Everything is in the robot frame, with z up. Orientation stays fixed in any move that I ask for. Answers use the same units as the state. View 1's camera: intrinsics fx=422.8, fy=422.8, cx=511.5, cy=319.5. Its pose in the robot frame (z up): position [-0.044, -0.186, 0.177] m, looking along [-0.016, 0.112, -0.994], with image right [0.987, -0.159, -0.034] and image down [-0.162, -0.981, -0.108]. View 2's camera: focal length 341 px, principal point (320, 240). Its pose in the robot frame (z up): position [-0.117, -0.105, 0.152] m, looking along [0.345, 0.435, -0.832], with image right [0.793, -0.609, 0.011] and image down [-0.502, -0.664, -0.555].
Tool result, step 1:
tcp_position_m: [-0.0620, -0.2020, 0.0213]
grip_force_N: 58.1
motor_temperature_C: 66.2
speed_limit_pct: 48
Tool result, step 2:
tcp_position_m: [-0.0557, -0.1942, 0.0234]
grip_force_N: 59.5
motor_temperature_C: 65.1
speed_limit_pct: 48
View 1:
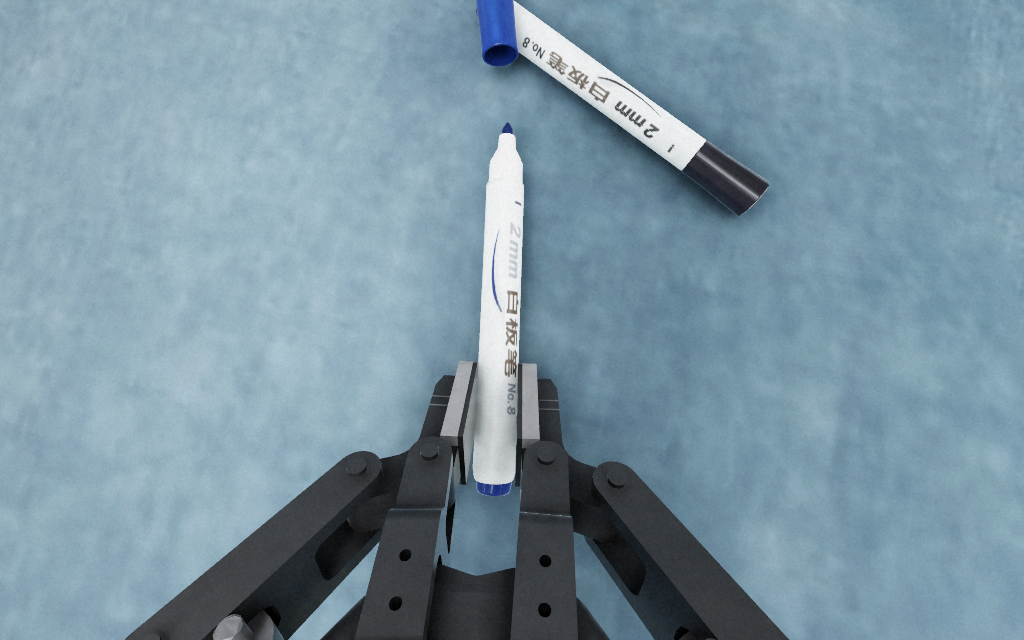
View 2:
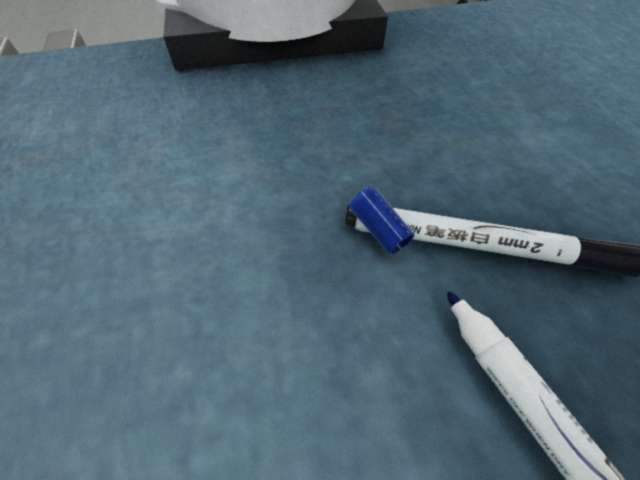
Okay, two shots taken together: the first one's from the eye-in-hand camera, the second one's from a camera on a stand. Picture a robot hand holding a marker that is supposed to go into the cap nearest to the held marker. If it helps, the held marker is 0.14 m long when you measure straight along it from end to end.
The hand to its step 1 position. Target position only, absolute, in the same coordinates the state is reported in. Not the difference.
[-0.0620, -0.2020, 0.0213]
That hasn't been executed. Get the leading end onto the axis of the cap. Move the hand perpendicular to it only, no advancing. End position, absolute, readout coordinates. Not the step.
[-0.0557, -0.1939, 0.0203]
